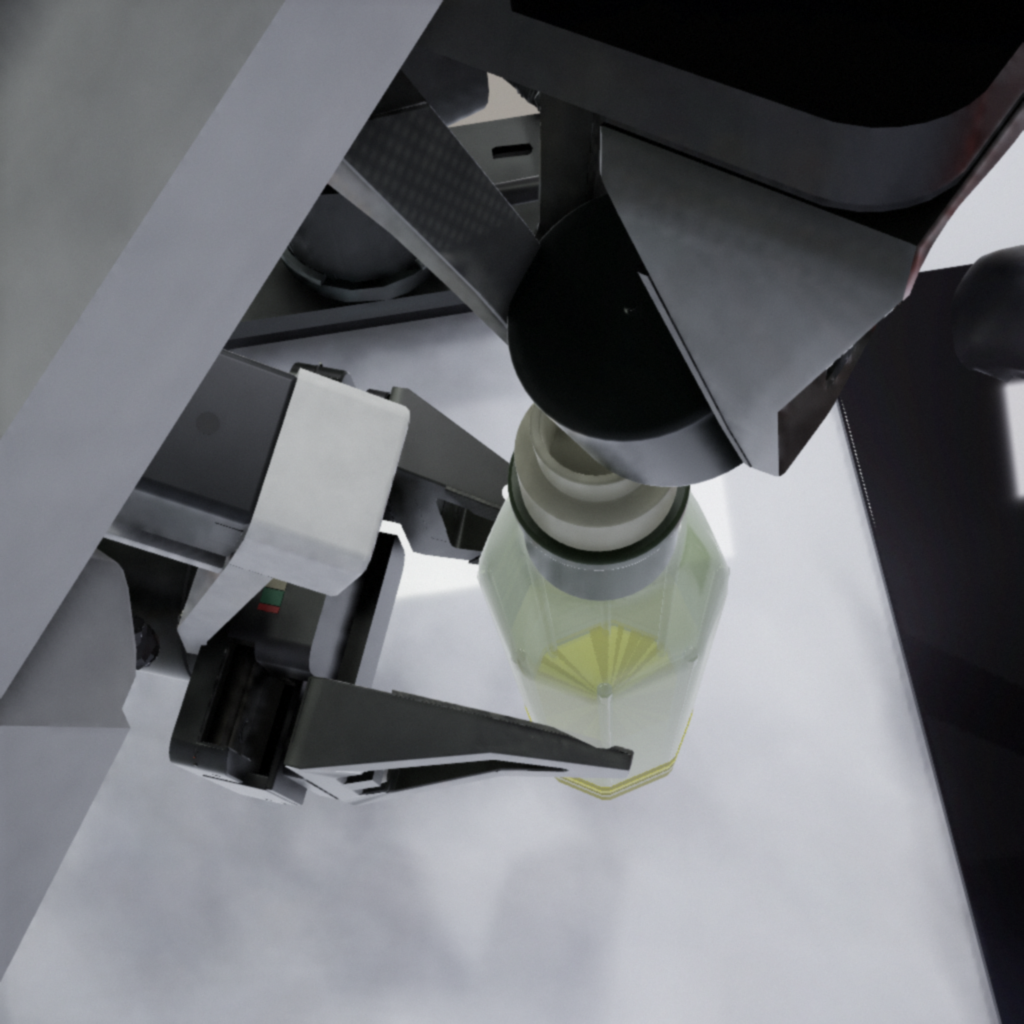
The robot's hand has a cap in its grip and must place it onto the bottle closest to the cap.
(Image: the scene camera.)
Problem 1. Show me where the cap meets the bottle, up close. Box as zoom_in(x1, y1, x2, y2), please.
zoom_in(440, 110, 910, 580)
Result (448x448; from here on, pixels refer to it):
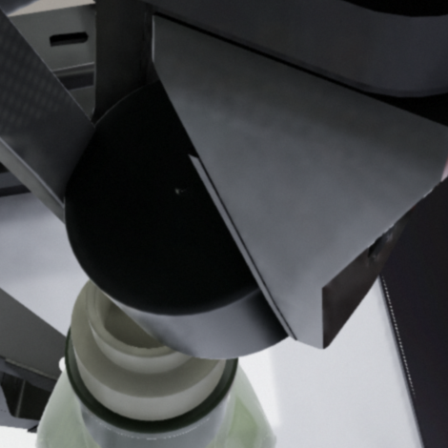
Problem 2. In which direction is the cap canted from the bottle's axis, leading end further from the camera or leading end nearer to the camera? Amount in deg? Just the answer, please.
further, 8.1°
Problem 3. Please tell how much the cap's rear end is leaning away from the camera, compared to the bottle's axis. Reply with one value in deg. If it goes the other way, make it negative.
-8.1
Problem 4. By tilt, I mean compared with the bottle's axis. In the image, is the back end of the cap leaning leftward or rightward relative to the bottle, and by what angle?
Leftward, 15.8°
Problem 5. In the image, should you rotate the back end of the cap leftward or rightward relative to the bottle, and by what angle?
Rightward, 15.8°
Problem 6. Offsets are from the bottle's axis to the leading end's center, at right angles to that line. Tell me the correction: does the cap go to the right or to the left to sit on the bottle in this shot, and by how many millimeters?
To the left, 10.3 millimeters
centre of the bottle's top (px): (149, 297)
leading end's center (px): (225, 250)
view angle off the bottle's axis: 25.0°
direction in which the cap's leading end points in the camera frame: [0.35, 0.22, 0.91]
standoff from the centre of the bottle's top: 15.4 mm
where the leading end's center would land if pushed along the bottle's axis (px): (219, 299)
